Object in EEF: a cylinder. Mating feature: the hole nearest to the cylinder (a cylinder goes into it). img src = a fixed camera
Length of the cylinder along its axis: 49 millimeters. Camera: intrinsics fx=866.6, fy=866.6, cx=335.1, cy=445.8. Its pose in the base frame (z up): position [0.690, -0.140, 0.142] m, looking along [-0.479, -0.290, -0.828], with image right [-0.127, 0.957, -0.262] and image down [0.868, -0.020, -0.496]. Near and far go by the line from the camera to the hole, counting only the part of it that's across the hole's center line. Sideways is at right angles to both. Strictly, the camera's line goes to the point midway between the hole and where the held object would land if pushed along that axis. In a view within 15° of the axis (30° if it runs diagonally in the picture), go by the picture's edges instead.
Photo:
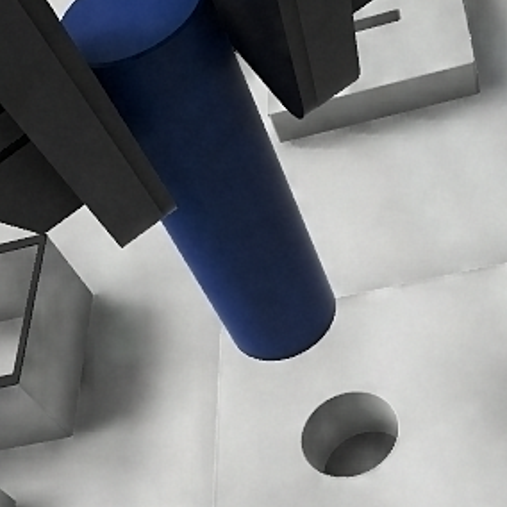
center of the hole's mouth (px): (349, 433)
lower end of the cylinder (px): (283, 317)
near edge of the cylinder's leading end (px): (302, 355)
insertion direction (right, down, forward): [0.26, 0.50, 0.83]
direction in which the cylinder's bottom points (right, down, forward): [0.26, 0.49, 0.83]
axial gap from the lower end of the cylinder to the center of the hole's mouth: 29 mm
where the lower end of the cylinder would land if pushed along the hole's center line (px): (336, 422)
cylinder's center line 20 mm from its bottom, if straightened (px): (234, 218)
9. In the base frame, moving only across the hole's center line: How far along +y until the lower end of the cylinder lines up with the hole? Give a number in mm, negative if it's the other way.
2
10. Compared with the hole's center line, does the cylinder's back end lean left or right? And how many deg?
0.0°
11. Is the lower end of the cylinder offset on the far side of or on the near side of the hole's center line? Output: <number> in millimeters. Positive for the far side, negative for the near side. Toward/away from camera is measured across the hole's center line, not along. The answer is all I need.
3
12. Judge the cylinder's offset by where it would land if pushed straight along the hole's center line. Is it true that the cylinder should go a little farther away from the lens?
No
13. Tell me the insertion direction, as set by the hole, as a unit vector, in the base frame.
[0.00, 0.00, -1.00]
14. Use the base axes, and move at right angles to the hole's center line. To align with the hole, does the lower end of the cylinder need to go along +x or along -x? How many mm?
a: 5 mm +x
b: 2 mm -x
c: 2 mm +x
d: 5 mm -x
c
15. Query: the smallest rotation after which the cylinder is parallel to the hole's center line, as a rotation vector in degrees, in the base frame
[0, -1, 0]
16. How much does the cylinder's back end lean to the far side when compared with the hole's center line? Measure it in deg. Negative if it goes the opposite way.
-0.6
